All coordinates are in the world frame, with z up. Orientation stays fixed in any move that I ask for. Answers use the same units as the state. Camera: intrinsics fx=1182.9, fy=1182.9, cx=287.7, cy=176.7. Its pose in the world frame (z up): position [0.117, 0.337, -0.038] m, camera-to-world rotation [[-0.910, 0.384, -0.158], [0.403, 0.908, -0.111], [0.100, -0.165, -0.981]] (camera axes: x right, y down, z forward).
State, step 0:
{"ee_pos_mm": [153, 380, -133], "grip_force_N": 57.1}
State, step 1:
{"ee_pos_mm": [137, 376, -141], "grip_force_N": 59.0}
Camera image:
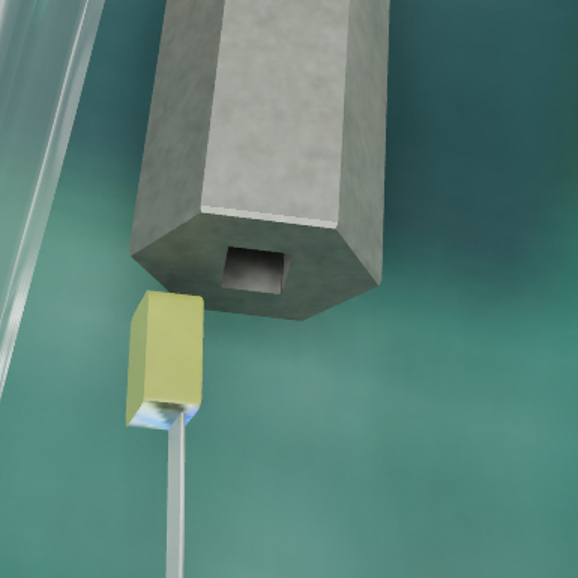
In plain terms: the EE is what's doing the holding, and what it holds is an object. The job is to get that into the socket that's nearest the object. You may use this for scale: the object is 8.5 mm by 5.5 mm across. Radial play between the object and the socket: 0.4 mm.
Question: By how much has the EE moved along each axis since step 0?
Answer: [-16, -4, -8]
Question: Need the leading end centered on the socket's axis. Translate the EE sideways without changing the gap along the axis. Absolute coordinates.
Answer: [129, 379, -138]
